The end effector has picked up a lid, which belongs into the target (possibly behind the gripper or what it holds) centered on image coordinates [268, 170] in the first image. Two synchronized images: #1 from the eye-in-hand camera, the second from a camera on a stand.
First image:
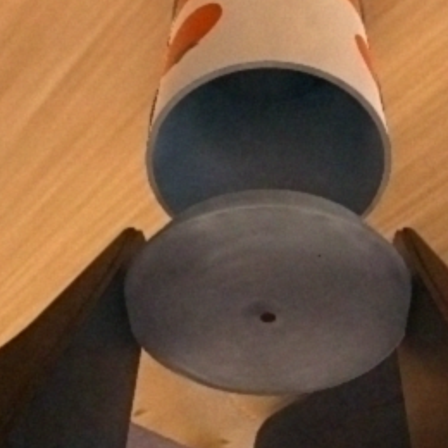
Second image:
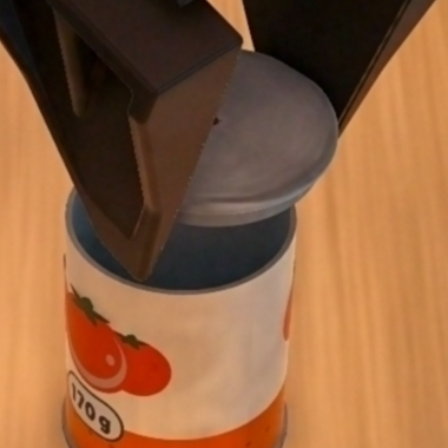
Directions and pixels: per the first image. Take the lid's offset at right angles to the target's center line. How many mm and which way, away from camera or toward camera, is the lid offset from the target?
7.5 mm away from the camera.
